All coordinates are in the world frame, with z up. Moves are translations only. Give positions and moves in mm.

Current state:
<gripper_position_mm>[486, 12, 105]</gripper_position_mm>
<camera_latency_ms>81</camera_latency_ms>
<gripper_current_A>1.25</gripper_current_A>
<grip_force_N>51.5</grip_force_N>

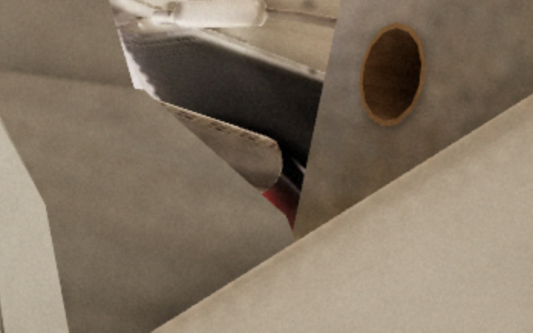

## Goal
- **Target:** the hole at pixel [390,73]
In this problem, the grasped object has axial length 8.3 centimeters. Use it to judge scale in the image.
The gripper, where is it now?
[486, 12, 105]
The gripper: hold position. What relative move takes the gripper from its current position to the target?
[0, 0, 0]
